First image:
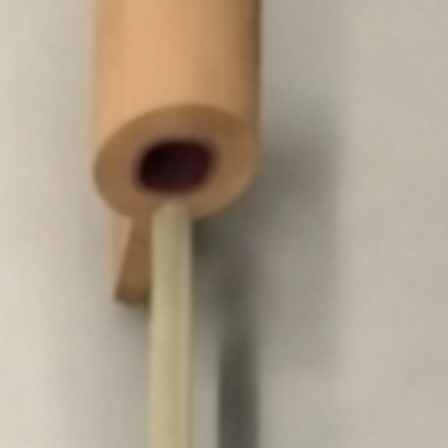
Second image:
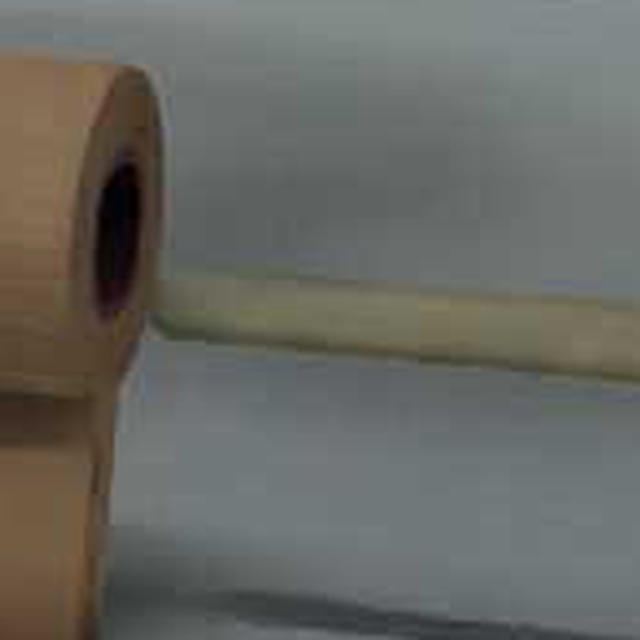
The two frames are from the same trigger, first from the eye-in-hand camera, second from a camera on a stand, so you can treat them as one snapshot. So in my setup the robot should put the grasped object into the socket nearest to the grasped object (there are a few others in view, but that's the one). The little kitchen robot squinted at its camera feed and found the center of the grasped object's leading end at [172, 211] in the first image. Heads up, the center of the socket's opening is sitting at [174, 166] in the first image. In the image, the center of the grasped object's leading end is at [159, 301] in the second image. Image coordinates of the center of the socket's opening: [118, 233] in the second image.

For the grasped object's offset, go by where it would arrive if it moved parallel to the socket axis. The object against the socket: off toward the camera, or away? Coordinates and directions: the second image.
away
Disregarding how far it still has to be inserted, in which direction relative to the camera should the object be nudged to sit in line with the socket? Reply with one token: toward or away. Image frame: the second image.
toward
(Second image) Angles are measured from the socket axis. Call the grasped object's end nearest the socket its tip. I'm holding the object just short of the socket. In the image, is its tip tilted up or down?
Down
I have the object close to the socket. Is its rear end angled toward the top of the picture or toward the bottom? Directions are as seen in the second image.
Top
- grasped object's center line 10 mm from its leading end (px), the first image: [172, 307]
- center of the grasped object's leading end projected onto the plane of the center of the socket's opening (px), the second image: [118, 296]
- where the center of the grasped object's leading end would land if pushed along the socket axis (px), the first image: [173, 190]
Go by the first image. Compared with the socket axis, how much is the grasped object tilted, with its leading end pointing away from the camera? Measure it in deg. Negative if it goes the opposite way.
1.7
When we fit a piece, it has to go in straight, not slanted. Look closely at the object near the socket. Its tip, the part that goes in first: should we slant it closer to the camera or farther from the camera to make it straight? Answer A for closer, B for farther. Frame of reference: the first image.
A
